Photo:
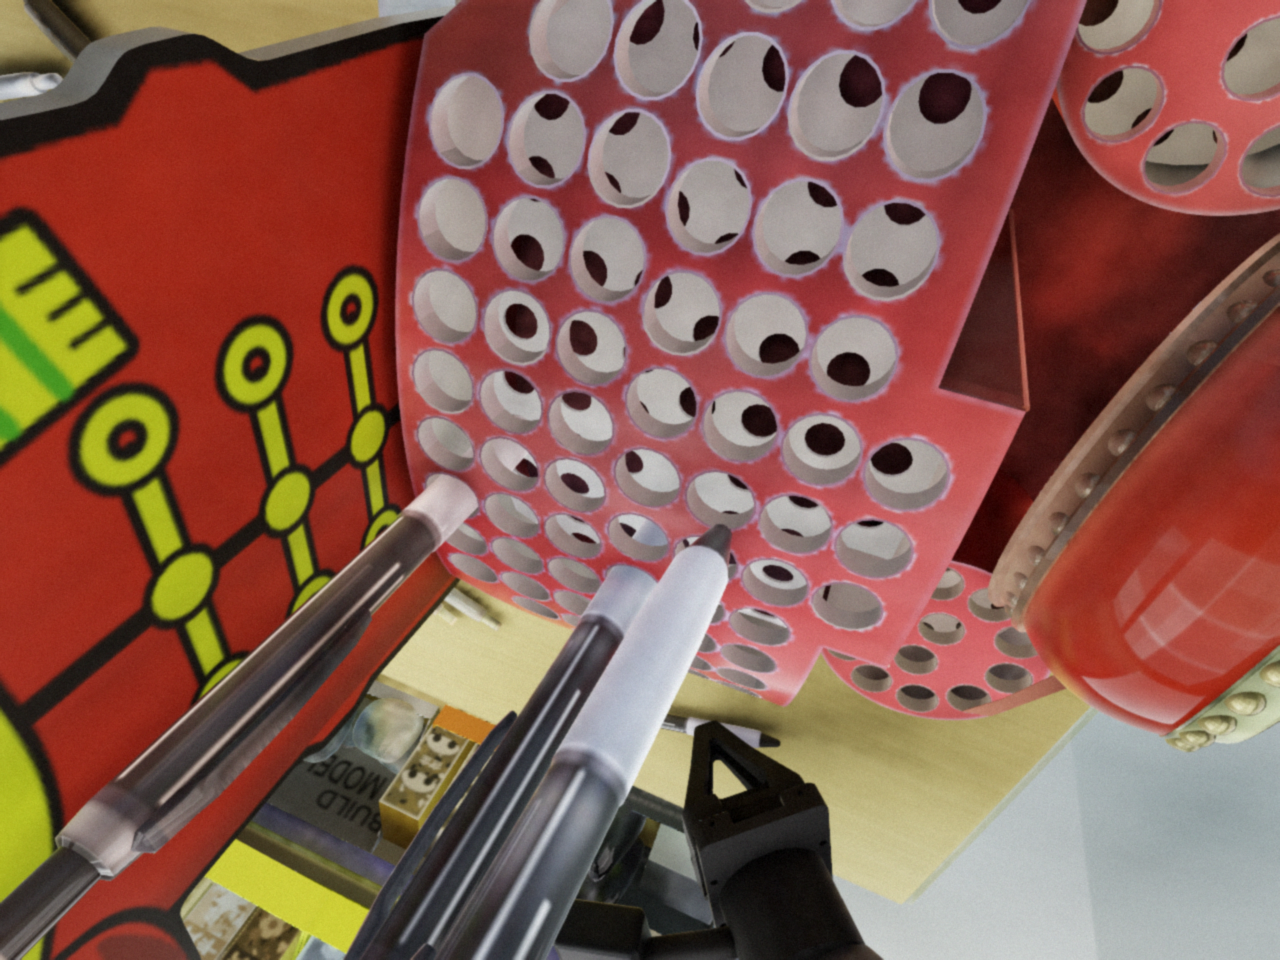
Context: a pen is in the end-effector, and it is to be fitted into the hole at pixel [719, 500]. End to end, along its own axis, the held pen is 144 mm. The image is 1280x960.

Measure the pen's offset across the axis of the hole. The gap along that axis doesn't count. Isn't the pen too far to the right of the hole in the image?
Yes
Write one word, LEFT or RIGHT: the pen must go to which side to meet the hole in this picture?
LEFT
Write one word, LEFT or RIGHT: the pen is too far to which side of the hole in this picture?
RIGHT
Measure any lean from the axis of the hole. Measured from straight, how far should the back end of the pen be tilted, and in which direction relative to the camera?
2°, away from the camera
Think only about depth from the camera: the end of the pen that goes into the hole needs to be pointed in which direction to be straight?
Toward the camera
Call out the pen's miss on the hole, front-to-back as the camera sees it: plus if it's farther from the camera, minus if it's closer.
+4.3 mm
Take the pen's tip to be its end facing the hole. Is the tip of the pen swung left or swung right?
It's swung right.
